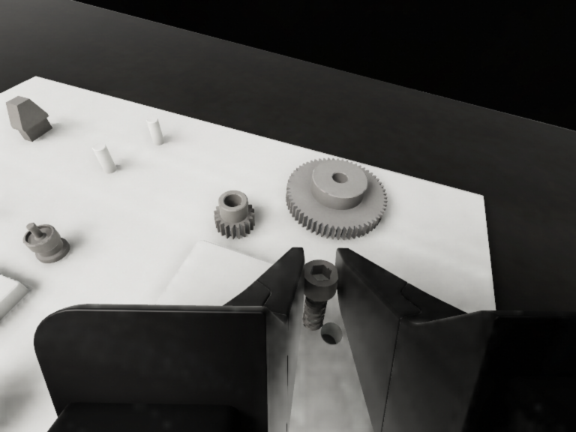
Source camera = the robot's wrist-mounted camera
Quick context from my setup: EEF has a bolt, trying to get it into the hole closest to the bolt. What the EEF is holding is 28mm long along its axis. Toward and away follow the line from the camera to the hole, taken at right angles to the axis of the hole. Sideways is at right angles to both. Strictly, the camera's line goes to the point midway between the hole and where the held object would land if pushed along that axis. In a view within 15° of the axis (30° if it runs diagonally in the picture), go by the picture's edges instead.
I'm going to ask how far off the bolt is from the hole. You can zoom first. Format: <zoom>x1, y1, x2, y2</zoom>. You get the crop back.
<zoom>230, 250, 350, 370</zoom>
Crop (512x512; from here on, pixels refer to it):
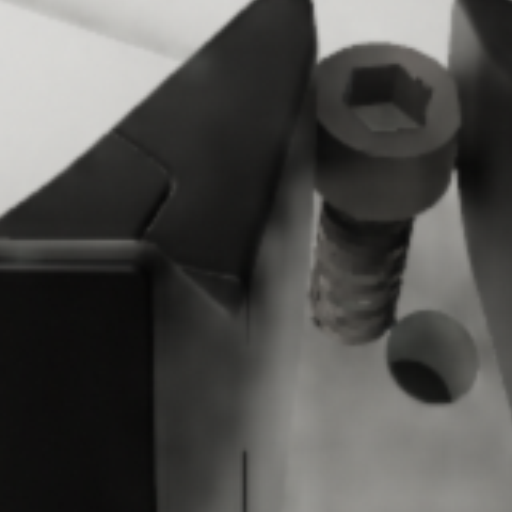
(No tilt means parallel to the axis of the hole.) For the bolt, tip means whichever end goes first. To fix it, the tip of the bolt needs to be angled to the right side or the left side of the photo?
It needs to be angled to the left side.
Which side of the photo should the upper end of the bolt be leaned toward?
The right.
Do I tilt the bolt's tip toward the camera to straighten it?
No.
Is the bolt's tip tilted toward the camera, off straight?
Yes.
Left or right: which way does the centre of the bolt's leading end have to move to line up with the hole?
right
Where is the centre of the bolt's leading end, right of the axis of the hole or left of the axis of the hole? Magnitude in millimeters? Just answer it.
left, 8.8 mm
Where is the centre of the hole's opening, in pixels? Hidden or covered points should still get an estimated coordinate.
(432, 355)
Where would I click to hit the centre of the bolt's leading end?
(351, 306)
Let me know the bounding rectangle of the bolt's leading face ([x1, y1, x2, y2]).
[307, 269, 395, 345]
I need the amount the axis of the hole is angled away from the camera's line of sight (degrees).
23 degrees
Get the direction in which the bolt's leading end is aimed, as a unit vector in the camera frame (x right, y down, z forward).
[-0.05, 0.80, 0.59]
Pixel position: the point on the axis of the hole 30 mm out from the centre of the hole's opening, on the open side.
(497, 223)
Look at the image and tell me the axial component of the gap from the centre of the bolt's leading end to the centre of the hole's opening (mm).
9.4 mm
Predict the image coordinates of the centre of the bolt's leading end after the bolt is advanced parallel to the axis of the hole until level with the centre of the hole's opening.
(339, 343)
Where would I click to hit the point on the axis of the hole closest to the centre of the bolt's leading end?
(450, 319)
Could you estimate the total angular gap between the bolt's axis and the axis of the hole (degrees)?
13 degrees
